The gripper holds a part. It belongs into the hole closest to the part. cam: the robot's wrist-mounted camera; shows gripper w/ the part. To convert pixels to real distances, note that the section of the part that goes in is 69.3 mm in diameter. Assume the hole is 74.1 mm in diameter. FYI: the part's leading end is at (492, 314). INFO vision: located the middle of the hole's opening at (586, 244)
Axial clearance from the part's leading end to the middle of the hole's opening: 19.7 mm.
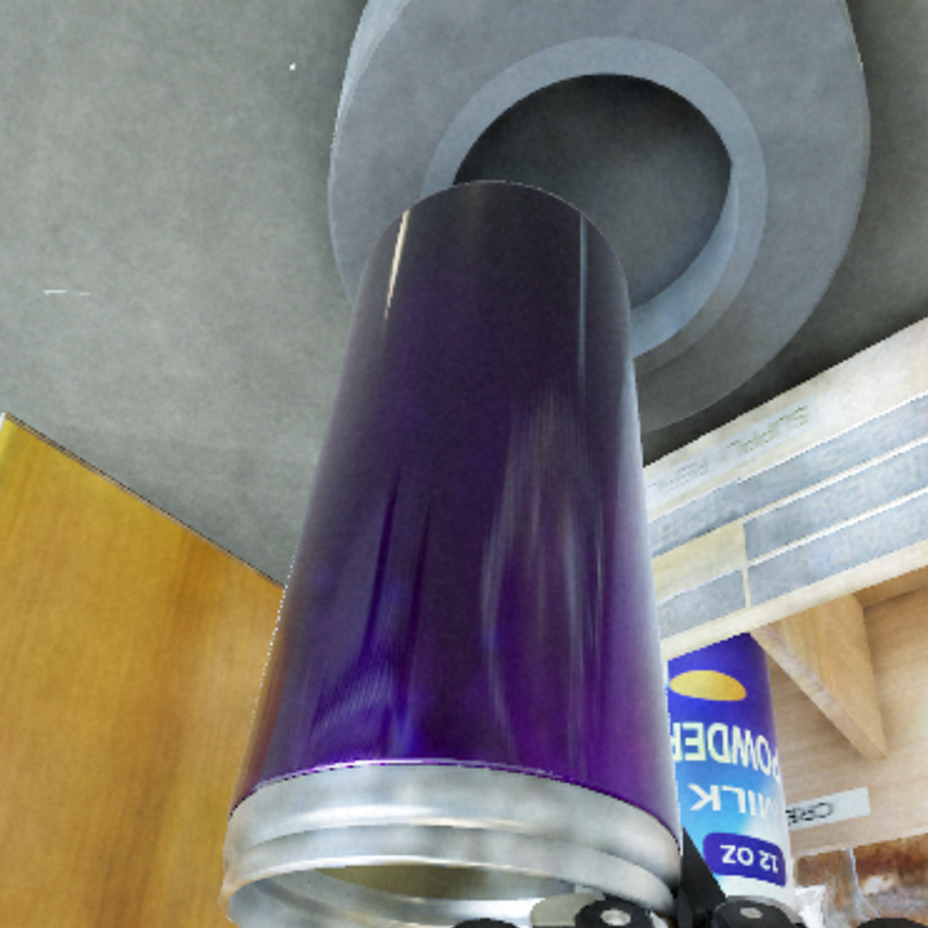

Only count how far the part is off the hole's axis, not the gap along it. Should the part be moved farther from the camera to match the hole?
No
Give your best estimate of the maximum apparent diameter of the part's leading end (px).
263 px
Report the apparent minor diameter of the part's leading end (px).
241 px
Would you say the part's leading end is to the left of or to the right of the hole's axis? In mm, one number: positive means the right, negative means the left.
-23.7
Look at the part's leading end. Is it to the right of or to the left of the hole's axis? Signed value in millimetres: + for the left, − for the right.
23.7
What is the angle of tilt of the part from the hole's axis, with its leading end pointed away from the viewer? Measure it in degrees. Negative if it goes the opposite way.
-1.0
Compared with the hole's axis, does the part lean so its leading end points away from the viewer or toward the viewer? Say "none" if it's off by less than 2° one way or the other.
none
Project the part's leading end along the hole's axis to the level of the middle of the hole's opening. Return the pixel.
(495, 263)
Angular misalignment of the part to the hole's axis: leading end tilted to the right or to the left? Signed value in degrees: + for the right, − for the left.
1.1
